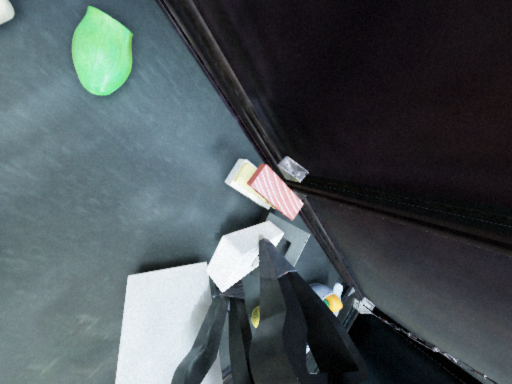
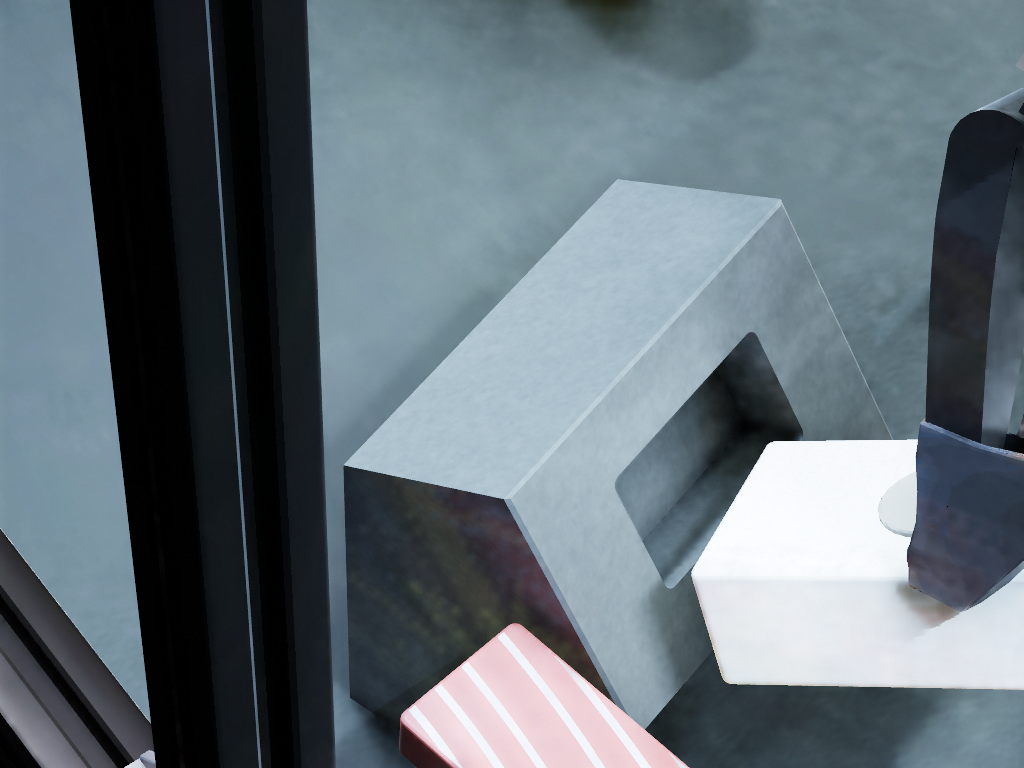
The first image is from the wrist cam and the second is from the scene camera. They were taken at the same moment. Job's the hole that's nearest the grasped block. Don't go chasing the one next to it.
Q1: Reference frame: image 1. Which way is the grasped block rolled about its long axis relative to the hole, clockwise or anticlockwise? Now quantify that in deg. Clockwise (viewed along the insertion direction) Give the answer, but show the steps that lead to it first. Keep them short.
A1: Across its leading end, its midline runs from (261, 232) to (276, 246)
Matched to the hole, that would run from (260, 233) to (277, 244)
So it's rolled about 8° clockwise
Final answer: clockwise, 8 degrees

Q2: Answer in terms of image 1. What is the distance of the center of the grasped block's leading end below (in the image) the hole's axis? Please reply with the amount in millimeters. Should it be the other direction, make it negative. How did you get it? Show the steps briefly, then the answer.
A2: Leading end at (268, 239), hole at (274, 252)
Gap along the axis ≈ 10.4 mm
Pushed straight in, it lands at (271, 239)
Its miss has a component of 13.2 px toward the top of the picture
Scale that way ≈ 0.92 px/mm
Offset = 13.2 / 0.92 = 14.3 mm
Final answer: -14.3

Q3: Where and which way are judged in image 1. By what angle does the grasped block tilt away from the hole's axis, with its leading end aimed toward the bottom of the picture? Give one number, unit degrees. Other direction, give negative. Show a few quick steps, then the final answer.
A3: Leading end at (268, 239)
50 mm back along its center line: (240, 254)
If it were straight, that would be at (253, 240)
The difference has a component of 14.9 px toward the bottom of the picture
At about 1.29 px/mm, that's 14.9 / 1.29 = 11.6 mm
Its tail end leans asin(11.6 / 50) = 13° that way, so its leading end points toward the top of the picture
Final answer: -13

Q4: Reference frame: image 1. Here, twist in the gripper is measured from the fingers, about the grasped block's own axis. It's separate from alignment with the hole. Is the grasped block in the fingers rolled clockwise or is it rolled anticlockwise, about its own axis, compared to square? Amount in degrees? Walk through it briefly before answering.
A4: Across its leading end, its midline runs from (261, 232) to (276, 246)
Square in the fingers, that would run from (263, 230) to (274, 248)
So it's rolled about 19° anticlockwise
Final answer: anticlockwise, 19 degrees

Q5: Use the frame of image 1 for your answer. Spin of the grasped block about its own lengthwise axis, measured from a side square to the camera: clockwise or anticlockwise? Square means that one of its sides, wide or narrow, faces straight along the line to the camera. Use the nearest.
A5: anticlockwise

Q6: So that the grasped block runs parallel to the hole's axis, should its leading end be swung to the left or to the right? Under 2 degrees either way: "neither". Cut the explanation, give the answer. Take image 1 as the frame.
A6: left

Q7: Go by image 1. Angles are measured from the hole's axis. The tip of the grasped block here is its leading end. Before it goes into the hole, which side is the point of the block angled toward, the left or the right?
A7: It's angled toward the right.
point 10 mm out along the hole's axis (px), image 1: (272, 253)
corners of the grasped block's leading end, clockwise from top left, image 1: (268, 219), (285, 232), (268, 258), (254, 244)
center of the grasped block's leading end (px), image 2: (744, 561)
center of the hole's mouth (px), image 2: (711, 459)
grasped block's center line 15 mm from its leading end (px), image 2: (832, 561)
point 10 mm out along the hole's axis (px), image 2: (757, 468)
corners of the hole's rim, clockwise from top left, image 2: (752, 327), (806, 436), (669, 592), (611, 483)
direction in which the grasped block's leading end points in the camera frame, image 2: [-0.88, 0.02, 0.47]
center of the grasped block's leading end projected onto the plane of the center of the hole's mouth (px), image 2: (696, 550)
